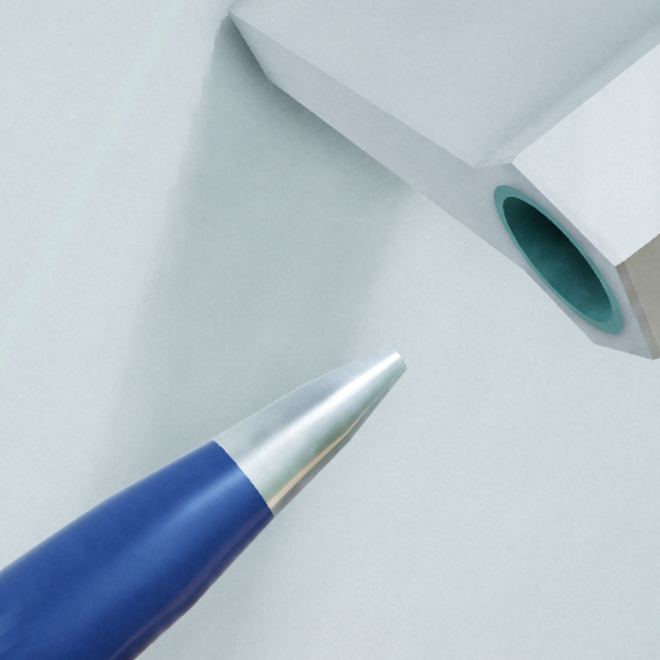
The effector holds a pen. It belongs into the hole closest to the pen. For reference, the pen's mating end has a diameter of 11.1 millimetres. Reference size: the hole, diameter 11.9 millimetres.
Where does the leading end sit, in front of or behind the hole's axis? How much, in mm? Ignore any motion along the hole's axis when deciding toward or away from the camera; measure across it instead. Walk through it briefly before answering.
Leading end at (396, 358), hole at (556, 260)
Gap along the axis ≈ 13.7 mm
Pushed straight in, it lands at (542, 244)
Its miss has a component of 0.3 px away from the viewer
Scale that way ≈ 3.69 px/mm
Offset = 0.3 / 3.69 = 0.1 mm
Answer: 0.1 mm behind

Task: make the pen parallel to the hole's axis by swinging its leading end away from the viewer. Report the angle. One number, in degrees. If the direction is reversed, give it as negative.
-10

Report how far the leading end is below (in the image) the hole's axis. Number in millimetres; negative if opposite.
-1.5

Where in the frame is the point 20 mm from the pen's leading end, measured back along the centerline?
(190, 520)

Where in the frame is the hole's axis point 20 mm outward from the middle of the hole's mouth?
(342, 425)

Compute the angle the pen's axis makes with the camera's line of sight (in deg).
74

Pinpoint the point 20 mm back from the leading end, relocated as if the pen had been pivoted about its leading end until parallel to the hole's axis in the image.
(189, 517)

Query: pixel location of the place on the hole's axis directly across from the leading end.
(408, 373)
